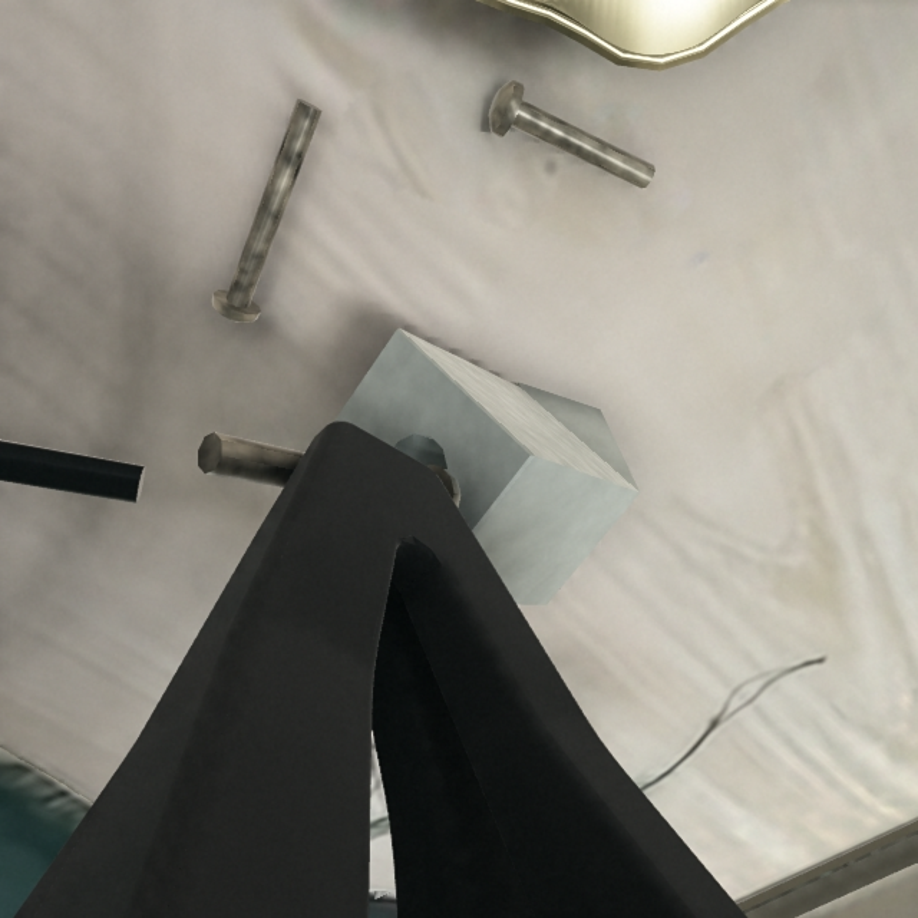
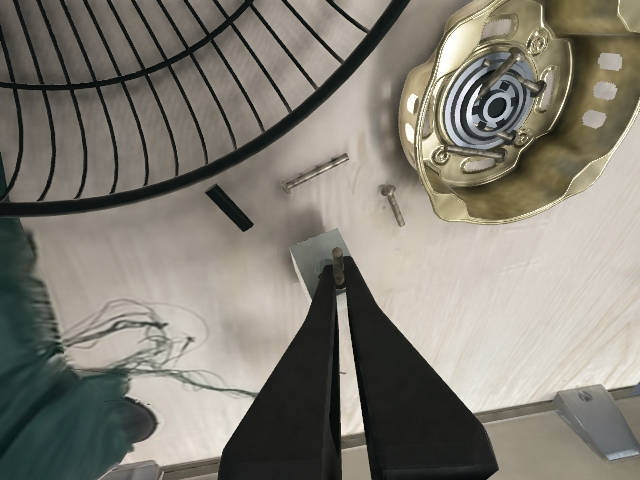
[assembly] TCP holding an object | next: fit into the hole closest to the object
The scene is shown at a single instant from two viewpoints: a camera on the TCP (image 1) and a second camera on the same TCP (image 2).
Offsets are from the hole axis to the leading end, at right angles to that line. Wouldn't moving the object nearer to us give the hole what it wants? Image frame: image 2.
No

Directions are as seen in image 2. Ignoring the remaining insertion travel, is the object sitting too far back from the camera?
No.

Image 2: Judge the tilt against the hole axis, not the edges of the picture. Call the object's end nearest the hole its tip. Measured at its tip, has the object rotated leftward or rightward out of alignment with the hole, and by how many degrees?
Rightward, 3.4°

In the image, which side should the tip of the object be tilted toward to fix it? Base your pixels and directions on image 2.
Left

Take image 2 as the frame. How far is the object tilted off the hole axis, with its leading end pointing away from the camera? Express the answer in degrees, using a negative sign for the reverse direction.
-1.8

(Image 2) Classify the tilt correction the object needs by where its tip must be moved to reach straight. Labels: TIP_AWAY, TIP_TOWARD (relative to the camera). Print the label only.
TIP_AWAY
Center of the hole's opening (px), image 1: [413, 473]
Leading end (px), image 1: [441, 499]
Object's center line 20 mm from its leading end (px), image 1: [316, 474]
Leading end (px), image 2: [339, 282]
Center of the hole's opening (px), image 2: [327, 269]
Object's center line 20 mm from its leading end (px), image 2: [338, 265]
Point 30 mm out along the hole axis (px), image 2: [327, 243]
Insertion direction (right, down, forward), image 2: [0.02, 0.40, 0.92]
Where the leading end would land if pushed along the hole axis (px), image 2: [339, 285]
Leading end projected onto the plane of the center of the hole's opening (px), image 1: [460, 502]

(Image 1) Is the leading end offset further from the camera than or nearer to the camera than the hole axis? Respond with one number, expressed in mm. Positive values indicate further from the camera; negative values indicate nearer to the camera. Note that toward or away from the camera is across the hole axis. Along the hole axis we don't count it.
-8.4
